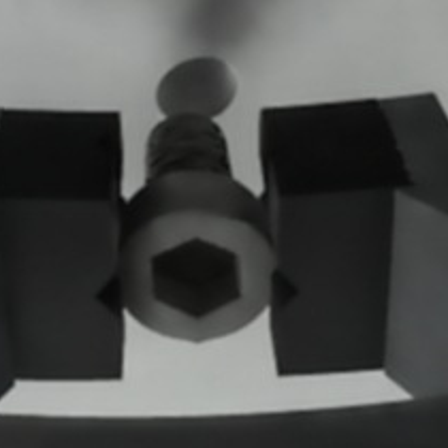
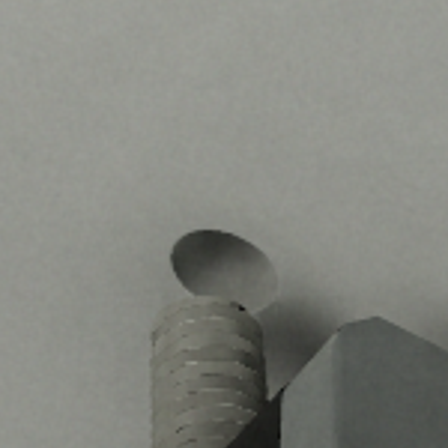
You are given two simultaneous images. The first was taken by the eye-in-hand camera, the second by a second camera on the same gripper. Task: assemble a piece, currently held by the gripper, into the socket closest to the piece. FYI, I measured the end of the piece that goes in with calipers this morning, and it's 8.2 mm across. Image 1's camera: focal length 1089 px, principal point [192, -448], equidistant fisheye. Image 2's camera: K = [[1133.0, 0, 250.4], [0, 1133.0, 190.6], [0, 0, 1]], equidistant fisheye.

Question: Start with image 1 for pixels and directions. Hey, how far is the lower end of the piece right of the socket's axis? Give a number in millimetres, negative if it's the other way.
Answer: -3.4

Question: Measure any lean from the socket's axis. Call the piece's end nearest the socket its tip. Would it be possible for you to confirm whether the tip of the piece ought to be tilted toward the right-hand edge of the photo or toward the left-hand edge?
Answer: It ought to be tilted toward the left-hand edge.

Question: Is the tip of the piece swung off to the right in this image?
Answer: Yes.

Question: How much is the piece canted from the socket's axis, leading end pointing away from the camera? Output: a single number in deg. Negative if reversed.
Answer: +20.8

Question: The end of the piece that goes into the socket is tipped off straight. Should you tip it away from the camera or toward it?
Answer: toward
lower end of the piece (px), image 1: [186, 147]
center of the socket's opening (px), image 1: [198, 91]
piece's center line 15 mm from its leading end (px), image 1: [191, 208]
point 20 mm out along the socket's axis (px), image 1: [251, 209]
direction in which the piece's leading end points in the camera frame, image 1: [-0.03, 0.16, 0.99]
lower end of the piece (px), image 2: [206, 332]
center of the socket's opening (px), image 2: [223, 273]
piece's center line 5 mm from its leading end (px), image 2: [208, 384]
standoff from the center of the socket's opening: 8.9 mm
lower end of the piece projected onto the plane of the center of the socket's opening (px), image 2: [243, 251]
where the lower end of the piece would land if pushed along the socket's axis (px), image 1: [166, 97]

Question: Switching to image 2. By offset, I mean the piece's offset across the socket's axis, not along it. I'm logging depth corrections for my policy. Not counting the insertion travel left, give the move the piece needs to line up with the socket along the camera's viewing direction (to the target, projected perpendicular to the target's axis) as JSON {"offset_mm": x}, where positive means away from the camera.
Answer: {"offset_mm": 3.5}

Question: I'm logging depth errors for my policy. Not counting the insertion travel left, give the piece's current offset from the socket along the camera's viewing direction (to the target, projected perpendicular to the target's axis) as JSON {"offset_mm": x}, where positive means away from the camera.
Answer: {"offset_mm": -3.5}
